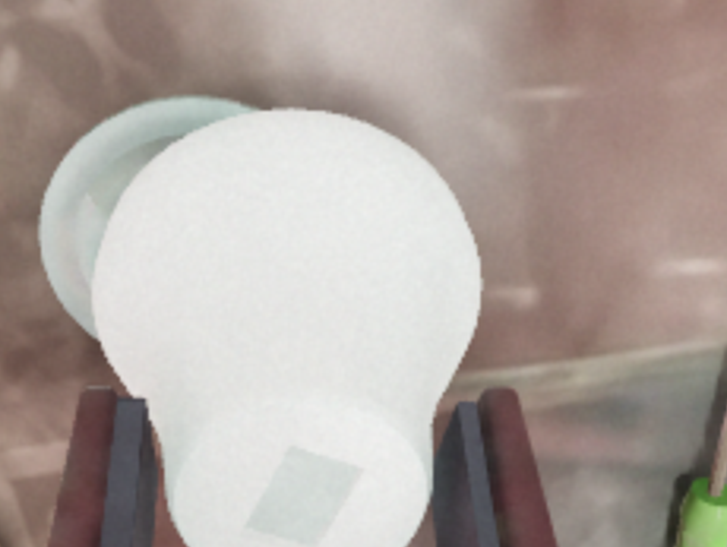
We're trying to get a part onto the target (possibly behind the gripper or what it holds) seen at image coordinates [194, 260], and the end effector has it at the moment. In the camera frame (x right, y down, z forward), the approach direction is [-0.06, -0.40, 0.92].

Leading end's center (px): [287, 276]
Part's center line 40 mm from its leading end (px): [298, 457]
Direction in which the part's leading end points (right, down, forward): [-0.07, -0.42, 0.91]
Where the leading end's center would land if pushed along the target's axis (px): [287, 267]

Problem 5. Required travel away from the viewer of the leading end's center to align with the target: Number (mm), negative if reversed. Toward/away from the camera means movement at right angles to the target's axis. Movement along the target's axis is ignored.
-0.6

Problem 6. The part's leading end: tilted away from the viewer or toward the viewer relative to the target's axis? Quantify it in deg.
Toward, 1°

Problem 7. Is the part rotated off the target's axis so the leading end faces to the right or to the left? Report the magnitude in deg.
Left, 1°
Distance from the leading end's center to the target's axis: 14.8 mm
